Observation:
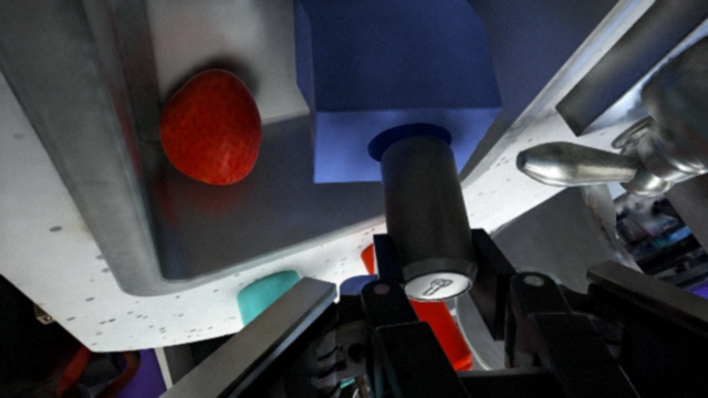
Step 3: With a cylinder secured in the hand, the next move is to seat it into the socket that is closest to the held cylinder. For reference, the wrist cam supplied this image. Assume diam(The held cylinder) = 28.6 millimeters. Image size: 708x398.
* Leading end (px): (416, 158)
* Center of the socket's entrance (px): (409, 145)
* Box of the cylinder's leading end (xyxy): [380, 134, 452, 180]
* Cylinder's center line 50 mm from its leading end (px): (435, 275)
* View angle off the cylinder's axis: 51 degrees
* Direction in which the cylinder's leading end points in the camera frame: [-0.05, -0.82, 0.57]
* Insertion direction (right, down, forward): [-0.08, -0.92, 0.39]
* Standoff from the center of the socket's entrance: 5.2 mm
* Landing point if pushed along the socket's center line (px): (414, 147)
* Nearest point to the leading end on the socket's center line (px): (411, 157)
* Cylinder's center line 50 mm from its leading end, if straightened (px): (435, 285)
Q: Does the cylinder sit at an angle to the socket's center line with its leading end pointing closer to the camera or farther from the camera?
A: Farther
